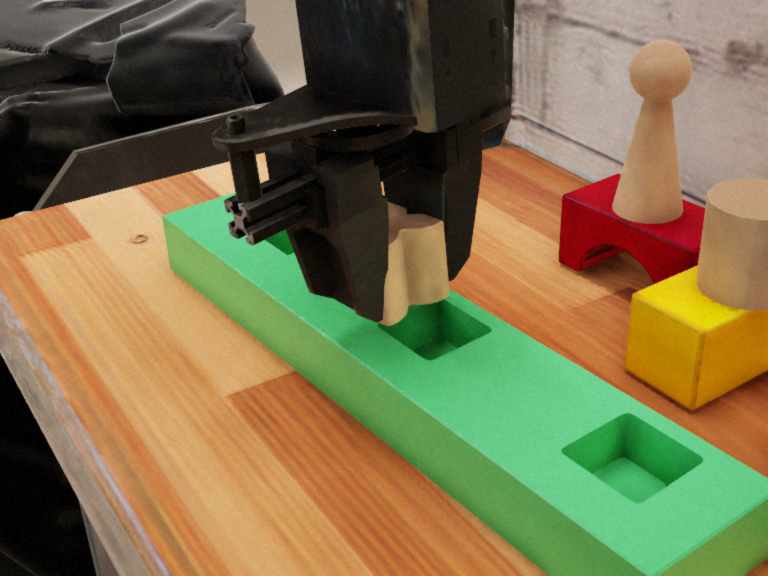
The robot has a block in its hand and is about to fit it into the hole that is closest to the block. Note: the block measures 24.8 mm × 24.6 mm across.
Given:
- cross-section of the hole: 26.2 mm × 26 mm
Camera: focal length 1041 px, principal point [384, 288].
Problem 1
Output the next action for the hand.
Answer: Tilt the block's upper end 4.2° right, pivoting on its lower end. Move the block 11.7 mm right. Then guide it straight in.
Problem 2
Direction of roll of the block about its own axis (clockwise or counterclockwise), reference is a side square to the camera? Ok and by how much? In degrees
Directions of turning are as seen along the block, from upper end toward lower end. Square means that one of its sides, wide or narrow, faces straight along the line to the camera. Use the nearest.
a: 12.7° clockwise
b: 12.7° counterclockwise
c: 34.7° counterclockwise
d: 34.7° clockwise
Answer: c
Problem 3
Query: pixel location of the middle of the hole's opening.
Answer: [434, 327]
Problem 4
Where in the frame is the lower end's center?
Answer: [395, 297]
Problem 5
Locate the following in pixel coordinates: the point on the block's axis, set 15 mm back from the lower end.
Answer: [389, 253]
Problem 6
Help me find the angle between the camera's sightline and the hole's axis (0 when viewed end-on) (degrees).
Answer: 57.6°
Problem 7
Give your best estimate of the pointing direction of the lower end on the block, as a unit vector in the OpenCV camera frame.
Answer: [0.11, 0.87, 0.49]
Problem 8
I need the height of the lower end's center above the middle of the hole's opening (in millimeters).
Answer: 11.3 mm
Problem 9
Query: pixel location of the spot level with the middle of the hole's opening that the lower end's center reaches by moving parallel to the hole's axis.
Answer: [396, 329]
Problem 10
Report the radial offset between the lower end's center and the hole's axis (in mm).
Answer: 11.7 mm
